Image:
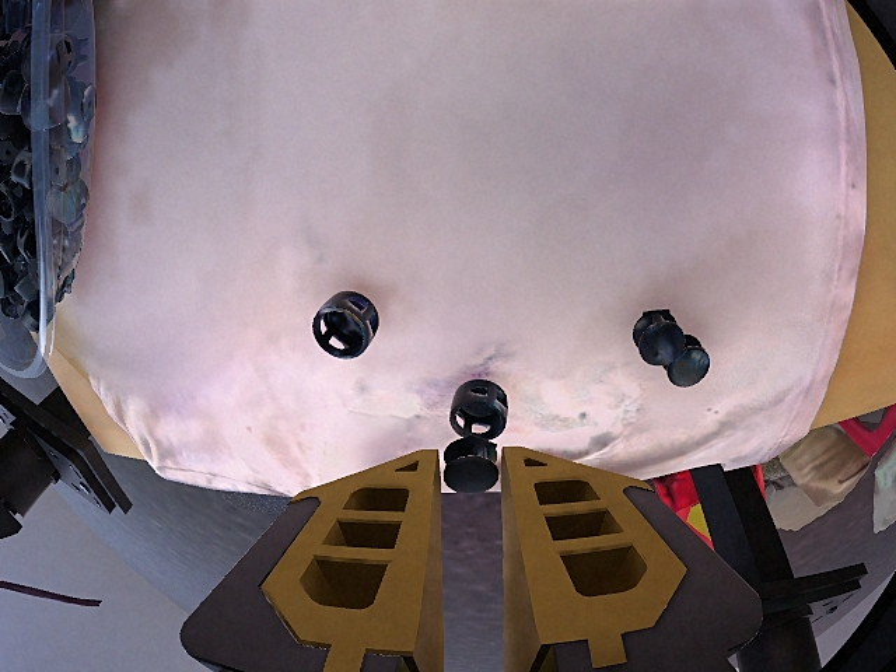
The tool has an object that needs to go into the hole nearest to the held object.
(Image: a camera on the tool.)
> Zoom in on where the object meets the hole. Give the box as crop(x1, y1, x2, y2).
crop(400, 360, 570, 530)
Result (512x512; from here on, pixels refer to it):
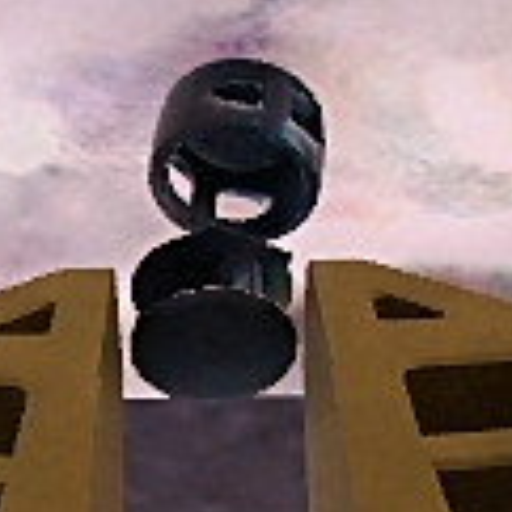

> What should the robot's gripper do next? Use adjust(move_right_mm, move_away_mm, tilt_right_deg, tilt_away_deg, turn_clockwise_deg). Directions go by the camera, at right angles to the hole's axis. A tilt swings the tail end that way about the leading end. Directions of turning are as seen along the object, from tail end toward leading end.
adjust(0.7, 3.3, -8, 1, 0)

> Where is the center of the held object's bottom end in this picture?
(211, 285)

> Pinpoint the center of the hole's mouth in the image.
(233, 188)

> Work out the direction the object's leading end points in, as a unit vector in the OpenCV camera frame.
[0.02, -0.50, 0.86]

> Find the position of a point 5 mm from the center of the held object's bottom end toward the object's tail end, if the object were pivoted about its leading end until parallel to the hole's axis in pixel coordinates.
(204, 331)

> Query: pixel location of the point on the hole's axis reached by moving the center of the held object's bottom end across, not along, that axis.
(215, 311)

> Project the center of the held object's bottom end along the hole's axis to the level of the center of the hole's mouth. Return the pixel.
(229, 162)
